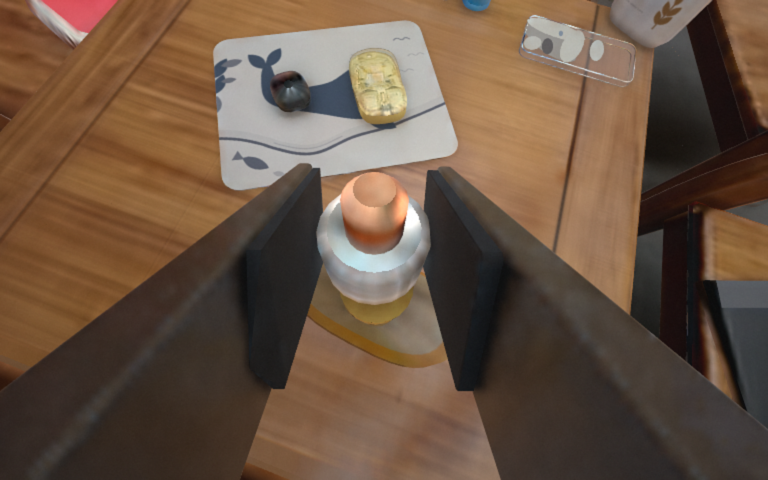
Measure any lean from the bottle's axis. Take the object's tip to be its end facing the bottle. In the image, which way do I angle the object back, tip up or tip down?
Tip up

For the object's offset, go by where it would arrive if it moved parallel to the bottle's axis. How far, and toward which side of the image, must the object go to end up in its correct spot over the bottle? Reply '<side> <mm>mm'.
right 1.1mm

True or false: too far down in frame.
False

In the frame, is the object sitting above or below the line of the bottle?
Above
